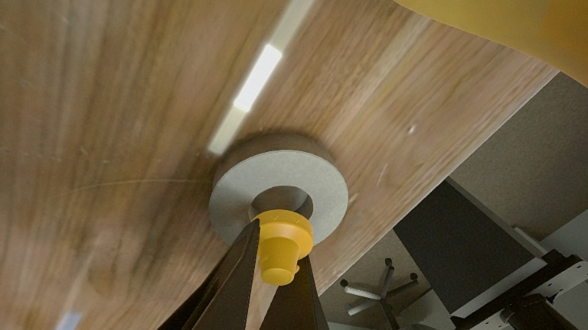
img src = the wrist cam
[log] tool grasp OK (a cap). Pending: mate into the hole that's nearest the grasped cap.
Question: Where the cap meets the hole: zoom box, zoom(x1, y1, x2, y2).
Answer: zoom(210, 150, 350, 290)
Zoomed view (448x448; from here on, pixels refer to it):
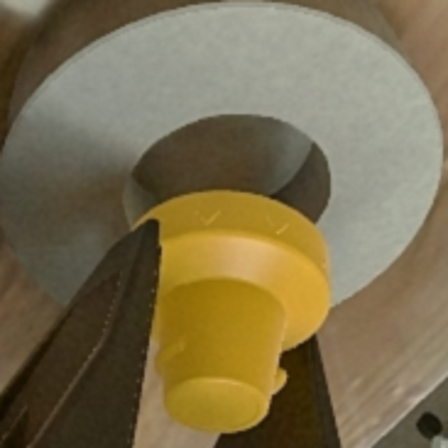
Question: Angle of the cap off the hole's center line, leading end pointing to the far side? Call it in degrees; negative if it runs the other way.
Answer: -3.6
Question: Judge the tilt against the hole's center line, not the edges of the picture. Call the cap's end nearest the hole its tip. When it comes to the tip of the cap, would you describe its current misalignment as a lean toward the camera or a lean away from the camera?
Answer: Toward
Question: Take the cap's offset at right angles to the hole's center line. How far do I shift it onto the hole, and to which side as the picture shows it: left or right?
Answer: 2.5 mm to the right
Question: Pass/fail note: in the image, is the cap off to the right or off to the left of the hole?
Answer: Off to the left
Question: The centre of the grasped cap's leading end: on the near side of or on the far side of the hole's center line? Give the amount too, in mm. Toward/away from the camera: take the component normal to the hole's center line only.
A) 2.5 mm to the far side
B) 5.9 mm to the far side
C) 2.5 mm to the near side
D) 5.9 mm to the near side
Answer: B
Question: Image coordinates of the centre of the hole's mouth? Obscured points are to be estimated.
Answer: [229, 197]
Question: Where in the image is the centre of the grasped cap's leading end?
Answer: [227, 259]
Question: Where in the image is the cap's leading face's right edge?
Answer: [328, 256]
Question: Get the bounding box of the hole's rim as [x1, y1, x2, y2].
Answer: [123, 114, 331, 269]
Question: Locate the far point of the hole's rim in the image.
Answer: [241, 267]
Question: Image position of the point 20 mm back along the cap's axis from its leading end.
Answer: [220, 350]
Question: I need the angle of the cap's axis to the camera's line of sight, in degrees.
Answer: 52.2
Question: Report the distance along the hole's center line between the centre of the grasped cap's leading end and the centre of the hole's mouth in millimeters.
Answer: 11.4 mm
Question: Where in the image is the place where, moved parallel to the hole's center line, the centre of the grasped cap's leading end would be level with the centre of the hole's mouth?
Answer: [221, 219]
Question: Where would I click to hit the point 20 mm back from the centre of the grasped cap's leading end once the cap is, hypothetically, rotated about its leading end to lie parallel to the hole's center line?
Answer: [240, 344]
